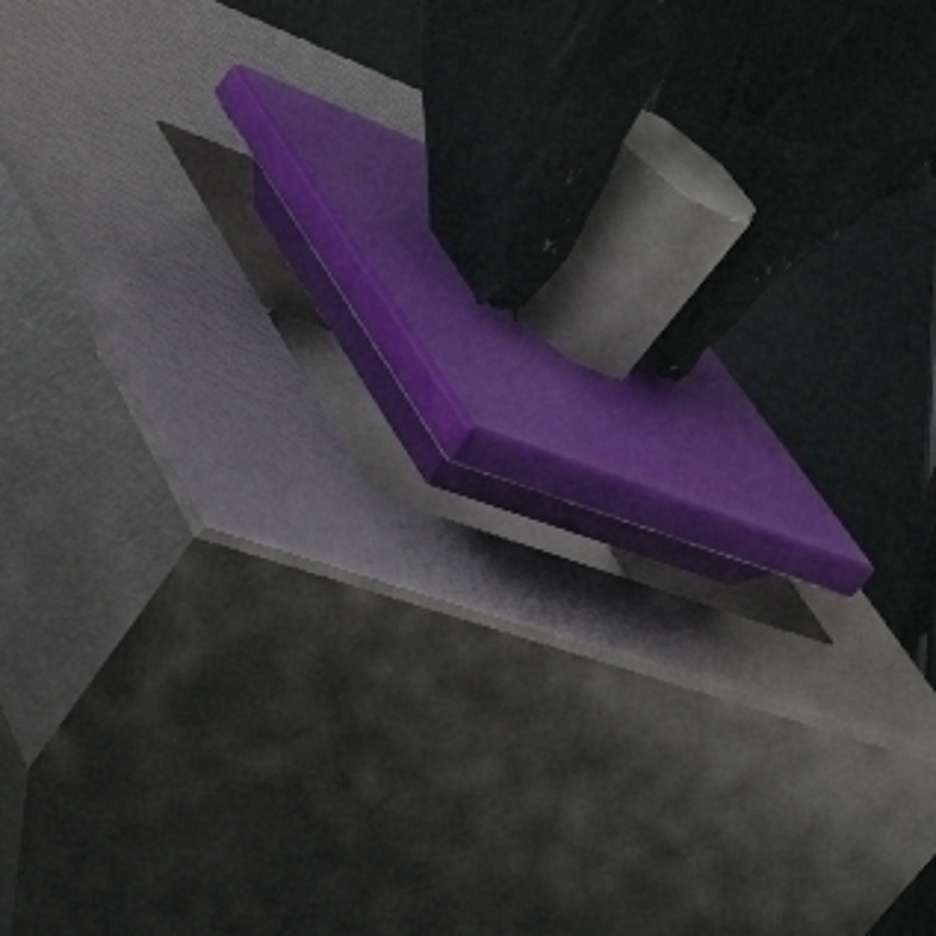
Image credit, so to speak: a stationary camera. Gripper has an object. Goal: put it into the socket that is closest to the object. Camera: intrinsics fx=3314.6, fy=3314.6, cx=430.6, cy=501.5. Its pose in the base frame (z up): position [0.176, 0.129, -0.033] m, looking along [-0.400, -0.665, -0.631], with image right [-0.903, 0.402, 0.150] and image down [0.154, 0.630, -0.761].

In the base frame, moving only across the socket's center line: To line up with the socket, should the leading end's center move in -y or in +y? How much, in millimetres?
-y, 8 mm
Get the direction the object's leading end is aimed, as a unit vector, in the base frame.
[0.49, -0.02, -0.87]
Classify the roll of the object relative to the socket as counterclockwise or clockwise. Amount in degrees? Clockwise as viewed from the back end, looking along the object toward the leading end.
counterclockwise, 3 degrees
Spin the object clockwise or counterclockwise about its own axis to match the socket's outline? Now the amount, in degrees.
clockwise, 3 degrees
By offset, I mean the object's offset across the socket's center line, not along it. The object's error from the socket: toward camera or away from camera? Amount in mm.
Toward camera, 10 mm.
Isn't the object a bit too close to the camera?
Yes
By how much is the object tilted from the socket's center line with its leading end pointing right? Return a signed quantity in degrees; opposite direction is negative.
-2
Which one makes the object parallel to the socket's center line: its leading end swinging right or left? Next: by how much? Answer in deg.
right, 2 degrees
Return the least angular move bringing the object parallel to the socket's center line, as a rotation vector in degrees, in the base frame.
[1, 2, 0]
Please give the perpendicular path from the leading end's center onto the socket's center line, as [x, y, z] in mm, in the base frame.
[-5.7, -7.7, -3.0]
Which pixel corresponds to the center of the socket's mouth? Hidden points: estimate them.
[493, 381]
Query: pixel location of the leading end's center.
[490, 397]
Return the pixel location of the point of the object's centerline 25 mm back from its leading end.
[660, 185]
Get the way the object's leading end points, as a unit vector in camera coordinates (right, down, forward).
[-0.58, 0.73, 0.36]
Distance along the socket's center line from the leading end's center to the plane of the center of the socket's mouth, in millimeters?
2 mm
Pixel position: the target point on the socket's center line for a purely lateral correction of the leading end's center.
[505, 364]
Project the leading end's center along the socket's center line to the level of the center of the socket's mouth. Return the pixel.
[477, 415]
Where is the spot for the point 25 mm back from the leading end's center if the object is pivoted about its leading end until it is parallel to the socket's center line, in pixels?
[652, 180]
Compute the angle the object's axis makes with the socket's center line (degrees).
2 degrees
